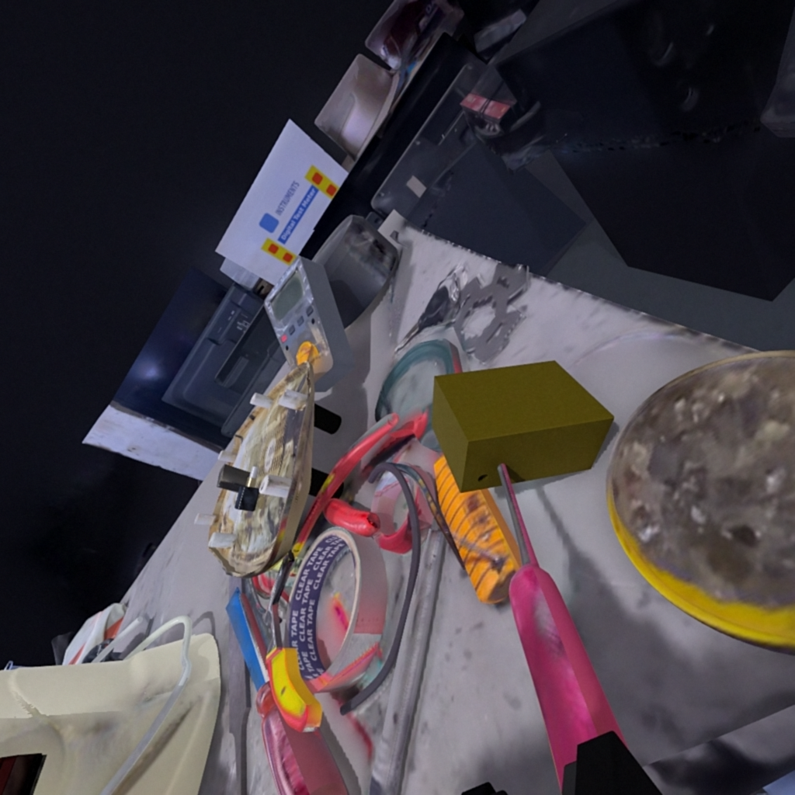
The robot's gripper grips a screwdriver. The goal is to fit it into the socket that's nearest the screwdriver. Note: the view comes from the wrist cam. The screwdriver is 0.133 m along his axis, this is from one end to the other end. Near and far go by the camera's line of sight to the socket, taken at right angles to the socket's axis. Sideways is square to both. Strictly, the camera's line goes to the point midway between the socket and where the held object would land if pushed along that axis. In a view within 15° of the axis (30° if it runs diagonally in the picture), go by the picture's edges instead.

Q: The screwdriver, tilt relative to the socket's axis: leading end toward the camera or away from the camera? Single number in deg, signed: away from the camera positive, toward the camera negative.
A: 19
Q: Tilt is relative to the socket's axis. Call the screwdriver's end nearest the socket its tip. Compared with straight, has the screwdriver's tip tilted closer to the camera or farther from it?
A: Farther from the camera.
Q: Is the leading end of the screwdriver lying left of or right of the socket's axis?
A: right
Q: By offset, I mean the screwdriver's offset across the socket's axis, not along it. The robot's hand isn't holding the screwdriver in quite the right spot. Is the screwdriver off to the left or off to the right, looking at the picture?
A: It's off to the right.
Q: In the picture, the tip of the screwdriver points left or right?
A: right
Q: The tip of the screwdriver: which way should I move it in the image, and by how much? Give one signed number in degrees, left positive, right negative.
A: 7°
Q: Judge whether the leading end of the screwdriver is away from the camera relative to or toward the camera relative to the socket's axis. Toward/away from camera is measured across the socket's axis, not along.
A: toward
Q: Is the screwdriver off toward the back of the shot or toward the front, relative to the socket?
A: Toward the front
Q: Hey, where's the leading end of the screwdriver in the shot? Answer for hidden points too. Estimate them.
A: [501, 467]
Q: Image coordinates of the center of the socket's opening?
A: [483, 478]
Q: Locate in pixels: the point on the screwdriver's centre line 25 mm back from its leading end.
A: [514, 504]
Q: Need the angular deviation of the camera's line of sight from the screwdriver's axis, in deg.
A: 36
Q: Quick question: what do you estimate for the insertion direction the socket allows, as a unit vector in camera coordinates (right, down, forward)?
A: [-0.20, -0.59, 0.78]
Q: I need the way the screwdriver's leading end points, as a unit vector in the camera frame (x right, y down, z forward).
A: [0.06, -0.40, 0.91]
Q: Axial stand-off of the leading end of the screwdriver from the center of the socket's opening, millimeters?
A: 2 mm
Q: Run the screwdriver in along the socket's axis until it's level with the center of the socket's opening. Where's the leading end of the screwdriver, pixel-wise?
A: [499, 464]
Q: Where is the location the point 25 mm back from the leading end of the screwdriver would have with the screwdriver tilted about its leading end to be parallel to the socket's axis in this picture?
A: [528, 514]
